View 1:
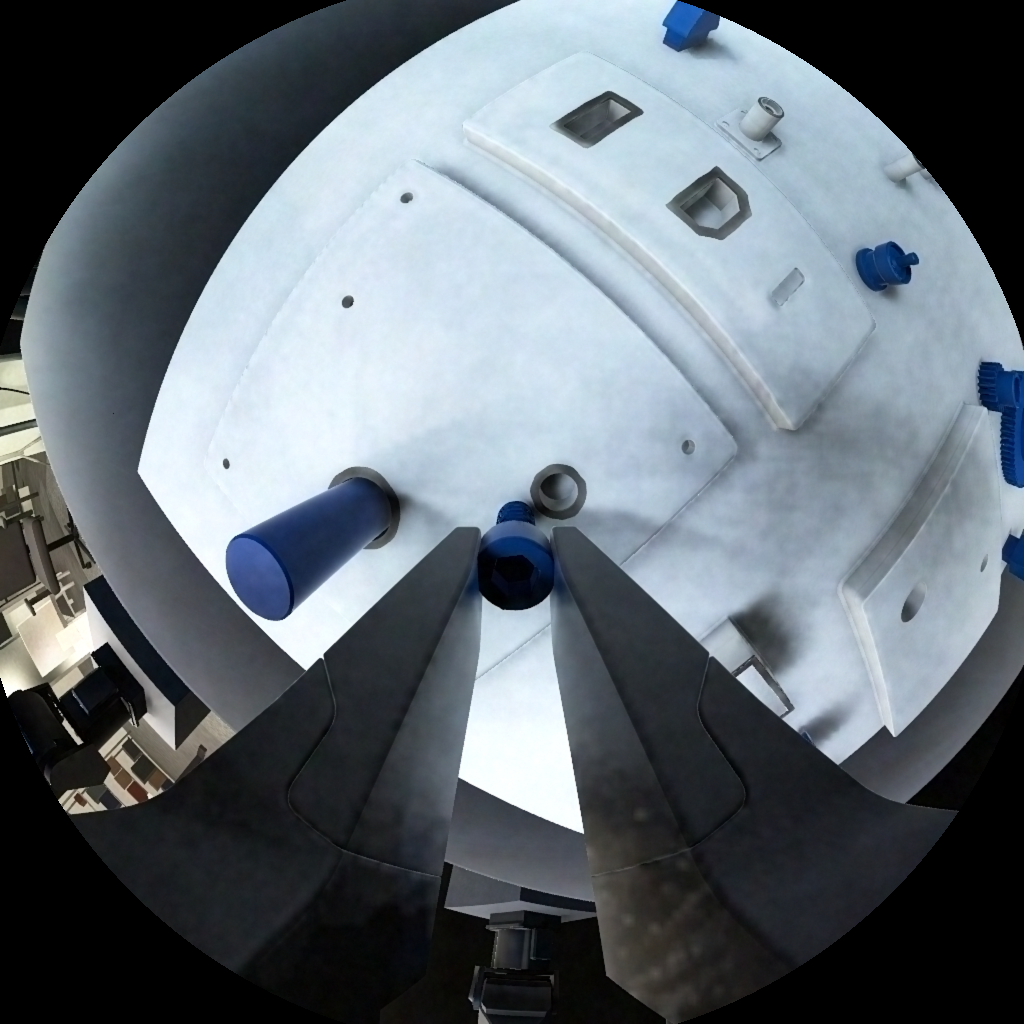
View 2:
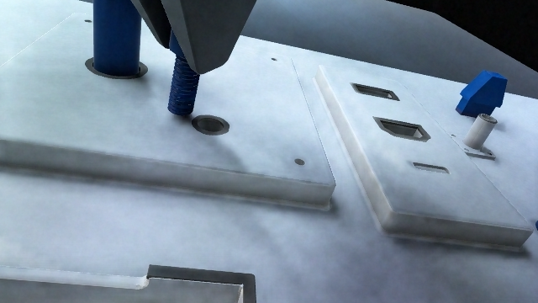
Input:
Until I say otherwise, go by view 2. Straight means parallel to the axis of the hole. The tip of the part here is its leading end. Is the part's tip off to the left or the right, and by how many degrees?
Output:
The left, 2.8°

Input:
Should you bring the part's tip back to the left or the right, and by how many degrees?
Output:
The right, 2.8°

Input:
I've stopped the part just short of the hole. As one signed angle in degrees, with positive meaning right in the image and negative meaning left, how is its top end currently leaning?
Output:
2.8°

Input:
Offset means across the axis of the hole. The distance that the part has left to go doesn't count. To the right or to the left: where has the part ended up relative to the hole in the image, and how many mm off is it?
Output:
To the left, 10.5 mm

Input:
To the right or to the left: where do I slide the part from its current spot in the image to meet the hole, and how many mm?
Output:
To the right, 10.5 mm

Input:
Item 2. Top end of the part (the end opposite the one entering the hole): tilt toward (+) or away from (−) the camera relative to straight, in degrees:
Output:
3.2°

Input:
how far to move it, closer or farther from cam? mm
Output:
closer, 3.2 mm

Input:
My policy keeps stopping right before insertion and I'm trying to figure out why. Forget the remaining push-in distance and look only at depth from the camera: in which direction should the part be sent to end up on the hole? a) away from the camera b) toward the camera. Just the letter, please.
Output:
b
